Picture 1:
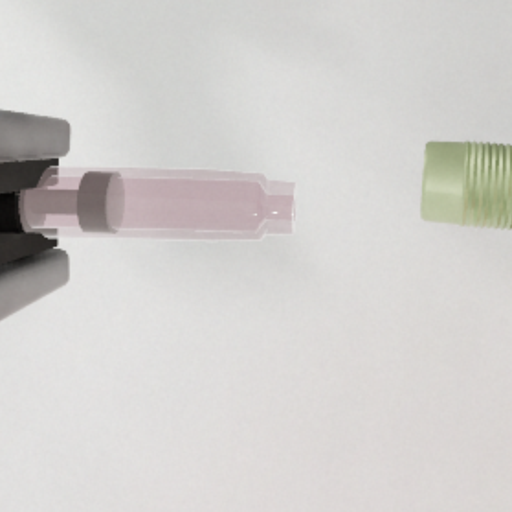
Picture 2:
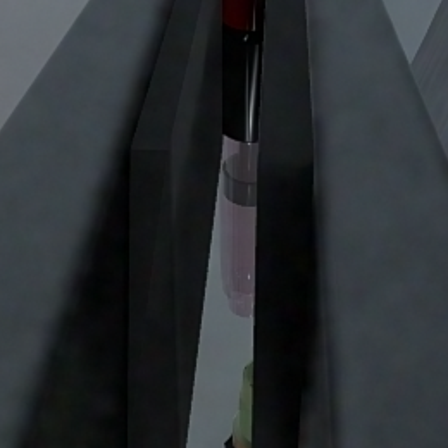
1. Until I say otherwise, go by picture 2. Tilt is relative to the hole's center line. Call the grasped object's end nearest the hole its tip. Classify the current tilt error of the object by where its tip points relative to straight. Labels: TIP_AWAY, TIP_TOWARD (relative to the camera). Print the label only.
TIP_AWAY

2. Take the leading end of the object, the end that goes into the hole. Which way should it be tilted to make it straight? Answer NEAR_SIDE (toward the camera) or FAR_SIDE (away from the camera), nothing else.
NEAR_SIDE

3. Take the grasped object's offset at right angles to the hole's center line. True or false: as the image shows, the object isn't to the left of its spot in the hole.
False
